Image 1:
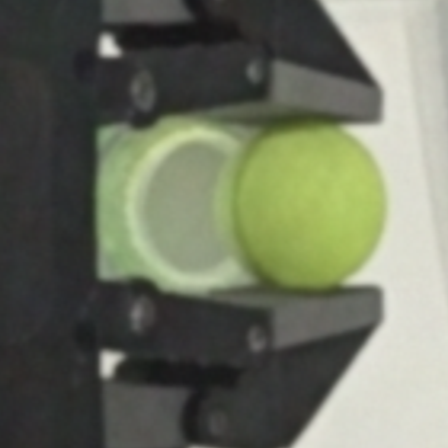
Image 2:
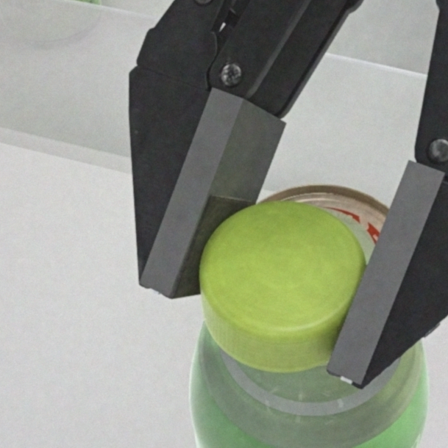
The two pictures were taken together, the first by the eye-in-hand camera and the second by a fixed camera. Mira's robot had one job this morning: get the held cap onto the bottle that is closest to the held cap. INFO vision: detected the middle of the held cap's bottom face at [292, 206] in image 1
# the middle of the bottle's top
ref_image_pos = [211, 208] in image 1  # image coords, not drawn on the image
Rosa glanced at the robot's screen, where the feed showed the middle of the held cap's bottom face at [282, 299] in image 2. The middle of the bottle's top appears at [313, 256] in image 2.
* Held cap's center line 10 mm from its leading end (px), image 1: [309, 205]
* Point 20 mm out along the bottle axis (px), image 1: [238, 210]
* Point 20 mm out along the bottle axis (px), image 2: [316, 192]
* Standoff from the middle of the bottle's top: 4.6 mm
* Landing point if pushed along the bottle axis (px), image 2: [282, 312]
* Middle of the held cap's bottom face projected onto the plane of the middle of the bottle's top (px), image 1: [284, 205]
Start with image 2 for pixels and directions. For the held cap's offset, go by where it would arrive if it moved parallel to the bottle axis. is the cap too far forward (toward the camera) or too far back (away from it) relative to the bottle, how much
too far forward, 13.3 mm
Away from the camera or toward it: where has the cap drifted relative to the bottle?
Toward it
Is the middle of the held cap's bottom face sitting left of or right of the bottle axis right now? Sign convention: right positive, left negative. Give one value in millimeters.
-5.8
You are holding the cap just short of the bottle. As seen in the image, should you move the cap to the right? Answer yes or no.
Yes
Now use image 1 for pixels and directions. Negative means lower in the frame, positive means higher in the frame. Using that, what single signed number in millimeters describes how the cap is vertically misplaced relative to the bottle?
+1.0 mm
